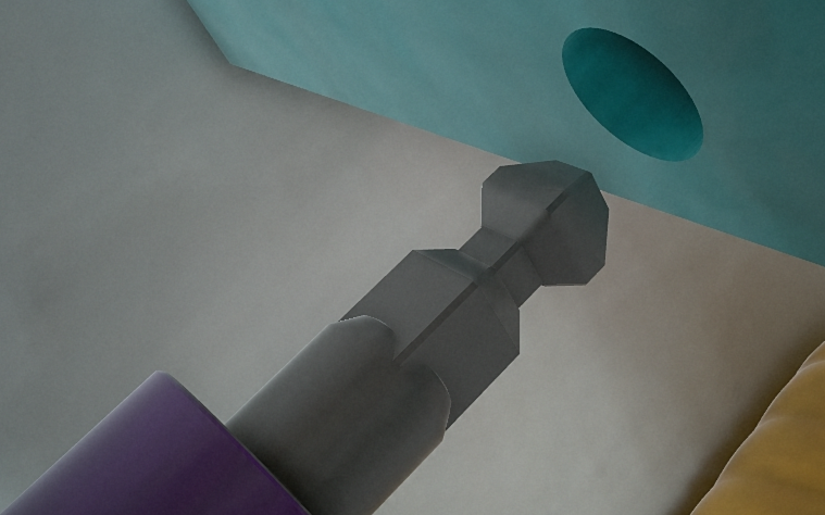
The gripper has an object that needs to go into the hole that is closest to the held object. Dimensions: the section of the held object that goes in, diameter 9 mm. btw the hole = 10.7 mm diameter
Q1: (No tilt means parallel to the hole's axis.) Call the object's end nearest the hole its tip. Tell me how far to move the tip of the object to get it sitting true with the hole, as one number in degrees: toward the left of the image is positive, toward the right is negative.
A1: 2.2°

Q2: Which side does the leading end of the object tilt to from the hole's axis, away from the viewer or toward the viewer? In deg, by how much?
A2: 1.4° toward
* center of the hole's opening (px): (630, 96)
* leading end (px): (584, 183)
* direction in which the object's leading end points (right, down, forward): [0.69, -0.66, 0.31]
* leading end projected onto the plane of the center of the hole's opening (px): (647, 114)
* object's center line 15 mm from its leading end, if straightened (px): (417, 364)
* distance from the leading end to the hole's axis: 1.5 mm
